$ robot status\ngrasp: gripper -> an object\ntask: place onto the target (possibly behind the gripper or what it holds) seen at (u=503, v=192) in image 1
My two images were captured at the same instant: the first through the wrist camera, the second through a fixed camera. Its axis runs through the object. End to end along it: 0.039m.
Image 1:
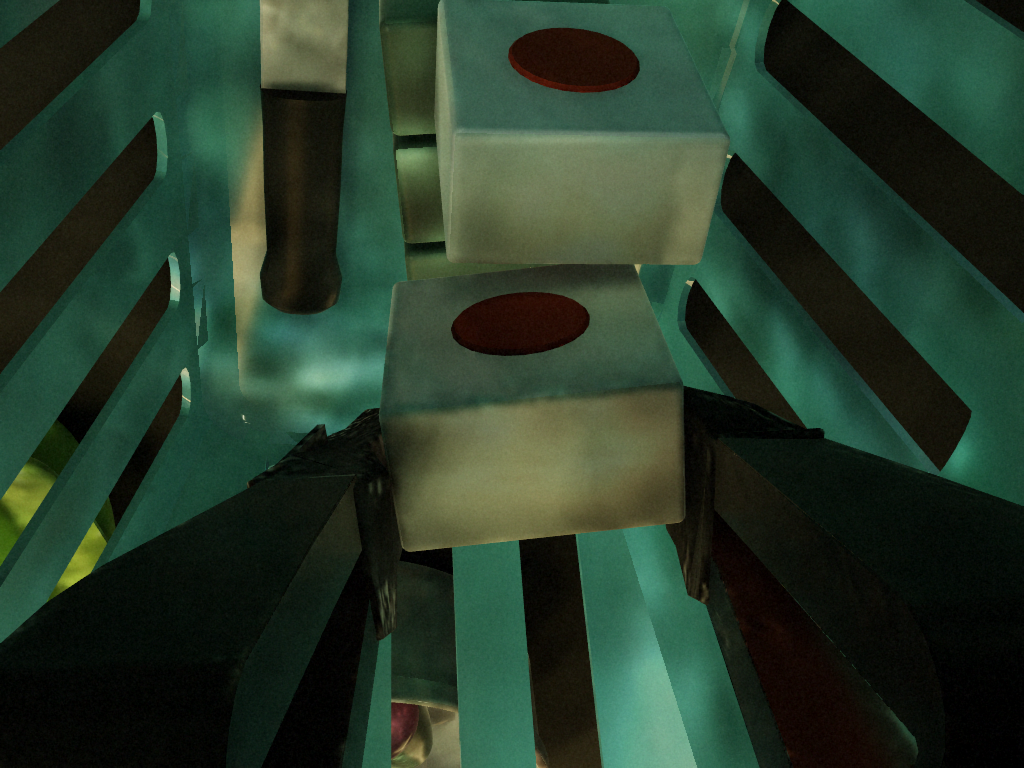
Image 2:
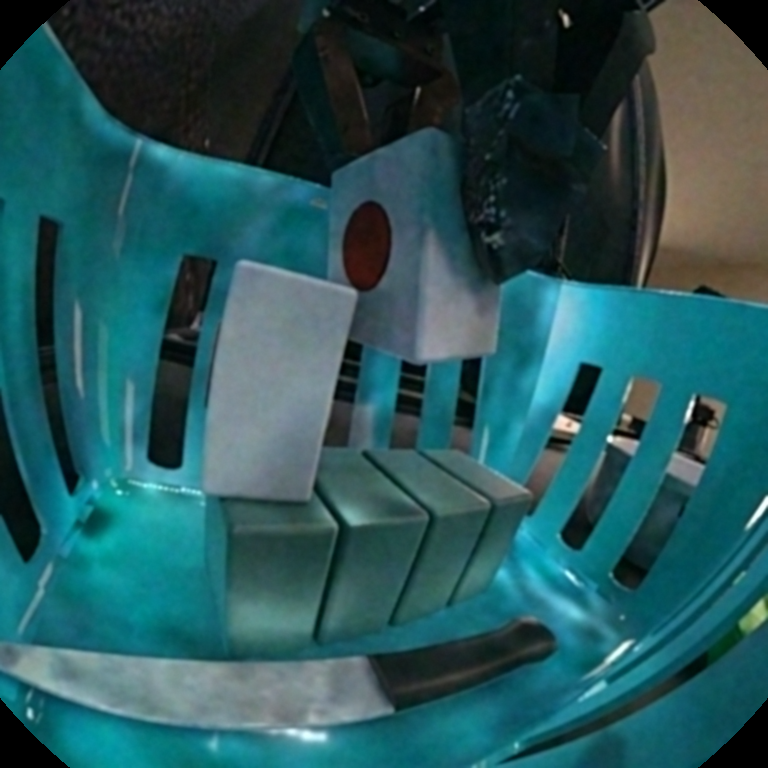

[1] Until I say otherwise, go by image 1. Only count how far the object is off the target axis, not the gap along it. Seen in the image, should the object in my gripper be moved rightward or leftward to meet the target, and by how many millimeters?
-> Rightward, 1.1 mm
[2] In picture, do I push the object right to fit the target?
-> Yes
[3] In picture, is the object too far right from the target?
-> No
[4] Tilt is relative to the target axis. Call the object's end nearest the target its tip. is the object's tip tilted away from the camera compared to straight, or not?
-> yes
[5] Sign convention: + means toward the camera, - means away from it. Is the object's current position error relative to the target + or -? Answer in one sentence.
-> The error is -.
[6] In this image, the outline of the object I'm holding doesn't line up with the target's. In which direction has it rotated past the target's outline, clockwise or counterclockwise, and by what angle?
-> Counterclockwise, 3°.
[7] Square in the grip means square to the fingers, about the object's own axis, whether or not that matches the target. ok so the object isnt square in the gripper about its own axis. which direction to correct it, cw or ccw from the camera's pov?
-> cw
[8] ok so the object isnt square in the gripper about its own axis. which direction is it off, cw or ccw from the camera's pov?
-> ccw
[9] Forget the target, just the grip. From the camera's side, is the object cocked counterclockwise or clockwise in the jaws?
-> counterclockwise
